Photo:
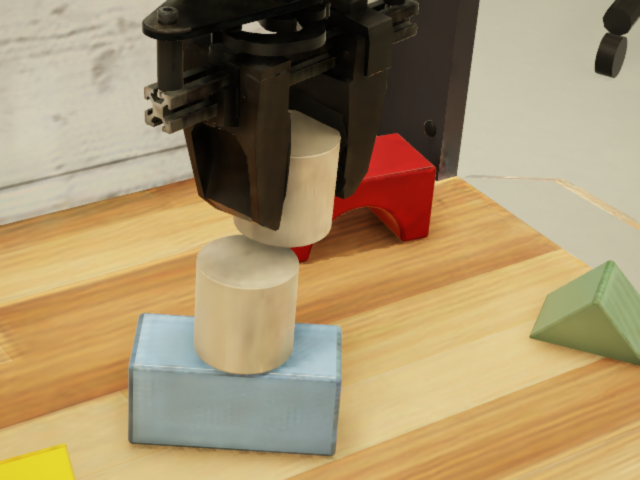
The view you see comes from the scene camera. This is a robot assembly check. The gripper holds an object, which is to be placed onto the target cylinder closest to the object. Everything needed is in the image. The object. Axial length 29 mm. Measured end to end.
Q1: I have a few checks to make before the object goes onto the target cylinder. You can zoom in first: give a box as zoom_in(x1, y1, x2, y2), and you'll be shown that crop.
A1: zoom_in(90, 90, 390, 390)
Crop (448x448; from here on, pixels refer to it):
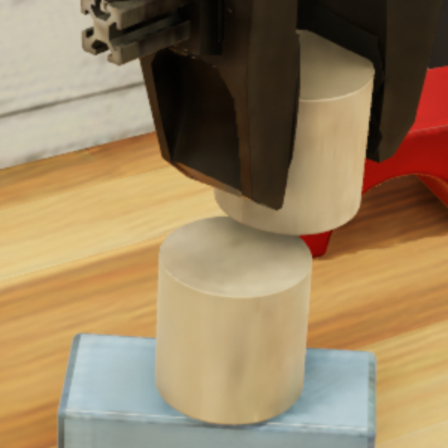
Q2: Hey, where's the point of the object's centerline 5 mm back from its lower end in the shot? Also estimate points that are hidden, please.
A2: (288, 175)
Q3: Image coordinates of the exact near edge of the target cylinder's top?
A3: (232, 295)
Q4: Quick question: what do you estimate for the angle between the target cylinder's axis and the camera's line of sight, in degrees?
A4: 58
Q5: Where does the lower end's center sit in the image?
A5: (286, 197)
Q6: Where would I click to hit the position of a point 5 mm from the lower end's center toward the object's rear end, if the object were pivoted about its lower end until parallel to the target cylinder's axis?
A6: (288, 175)
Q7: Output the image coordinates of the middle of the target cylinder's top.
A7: (235, 253)
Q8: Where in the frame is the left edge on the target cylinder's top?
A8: (158, 249)
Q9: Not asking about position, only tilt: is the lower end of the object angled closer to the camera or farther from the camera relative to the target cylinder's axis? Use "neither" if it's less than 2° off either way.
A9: neither
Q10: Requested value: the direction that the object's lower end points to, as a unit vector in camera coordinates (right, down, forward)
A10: [-0.09, 0.85, 0.52]
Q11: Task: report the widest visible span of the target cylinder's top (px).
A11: 154
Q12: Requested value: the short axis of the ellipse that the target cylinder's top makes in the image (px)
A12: 80
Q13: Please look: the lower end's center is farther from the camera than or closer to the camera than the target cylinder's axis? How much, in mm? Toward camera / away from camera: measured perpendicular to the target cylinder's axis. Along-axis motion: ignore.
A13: 18 mm farther
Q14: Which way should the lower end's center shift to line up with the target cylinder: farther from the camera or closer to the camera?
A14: Closer
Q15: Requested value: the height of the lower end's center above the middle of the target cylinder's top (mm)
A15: 2
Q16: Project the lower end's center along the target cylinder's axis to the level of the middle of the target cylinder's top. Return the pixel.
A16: (286, 208)
